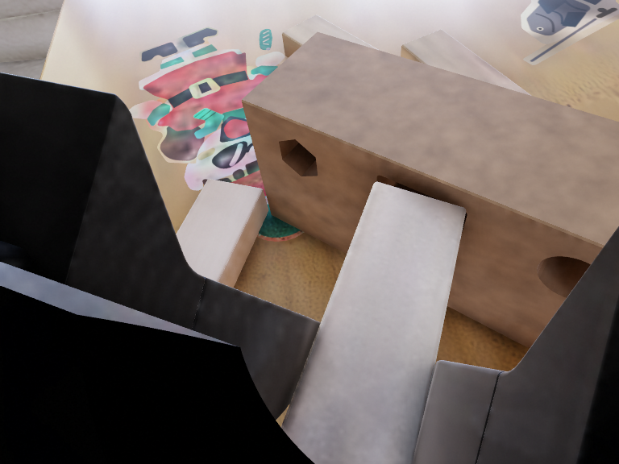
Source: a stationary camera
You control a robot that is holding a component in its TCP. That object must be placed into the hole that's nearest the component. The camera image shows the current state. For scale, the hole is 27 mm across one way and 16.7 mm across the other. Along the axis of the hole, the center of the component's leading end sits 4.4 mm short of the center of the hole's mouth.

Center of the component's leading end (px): (413, 211)
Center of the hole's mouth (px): (417, 211)
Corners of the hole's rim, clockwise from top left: (377, 173), (468, 212), (457, 248), (375, 210)
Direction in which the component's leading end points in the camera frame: [0.34, -0.74, 0.58]
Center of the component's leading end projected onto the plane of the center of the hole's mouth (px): (421, 200)
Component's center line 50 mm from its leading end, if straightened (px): (307, 362)
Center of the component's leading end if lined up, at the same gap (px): (410, 222)

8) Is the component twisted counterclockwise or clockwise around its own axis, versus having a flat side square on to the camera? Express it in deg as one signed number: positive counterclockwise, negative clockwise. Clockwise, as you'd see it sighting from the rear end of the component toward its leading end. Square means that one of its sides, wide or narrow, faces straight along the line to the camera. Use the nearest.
-3.0

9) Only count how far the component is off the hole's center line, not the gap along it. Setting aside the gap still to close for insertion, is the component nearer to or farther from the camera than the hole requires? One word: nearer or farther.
nearer

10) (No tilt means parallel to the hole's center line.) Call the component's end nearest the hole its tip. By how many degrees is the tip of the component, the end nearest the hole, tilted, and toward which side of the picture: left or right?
13.8° to the left

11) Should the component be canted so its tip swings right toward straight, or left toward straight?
Right

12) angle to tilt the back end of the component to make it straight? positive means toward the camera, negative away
-8.1°

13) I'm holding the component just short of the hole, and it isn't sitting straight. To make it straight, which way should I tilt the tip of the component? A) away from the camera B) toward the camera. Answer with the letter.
B

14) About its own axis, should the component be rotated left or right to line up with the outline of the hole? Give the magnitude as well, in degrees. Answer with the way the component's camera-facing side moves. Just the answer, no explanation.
Left, 7.6°

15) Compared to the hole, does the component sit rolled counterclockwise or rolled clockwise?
Clockwise

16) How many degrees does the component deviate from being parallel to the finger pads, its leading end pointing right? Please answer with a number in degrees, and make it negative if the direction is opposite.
-2.1
